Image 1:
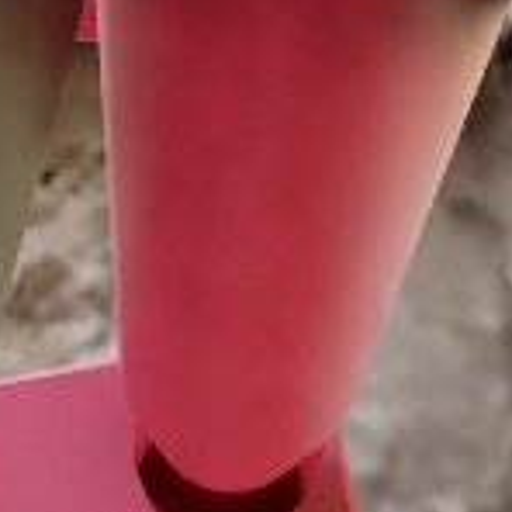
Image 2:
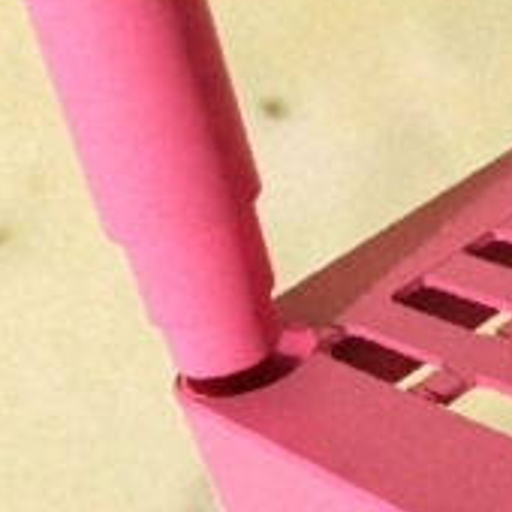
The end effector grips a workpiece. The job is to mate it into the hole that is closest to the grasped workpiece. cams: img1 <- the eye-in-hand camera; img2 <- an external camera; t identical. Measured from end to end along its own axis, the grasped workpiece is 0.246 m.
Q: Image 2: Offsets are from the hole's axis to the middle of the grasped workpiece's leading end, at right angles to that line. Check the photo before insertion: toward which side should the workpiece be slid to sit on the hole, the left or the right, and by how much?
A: The right, 2.8 mm
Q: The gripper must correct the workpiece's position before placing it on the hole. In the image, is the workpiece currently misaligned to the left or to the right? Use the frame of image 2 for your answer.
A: To the left
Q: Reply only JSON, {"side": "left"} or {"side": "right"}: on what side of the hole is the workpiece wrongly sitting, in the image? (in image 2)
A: {"side": "left"}
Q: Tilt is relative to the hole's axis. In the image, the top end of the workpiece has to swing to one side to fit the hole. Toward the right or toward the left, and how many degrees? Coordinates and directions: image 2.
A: Toward the left, 3°
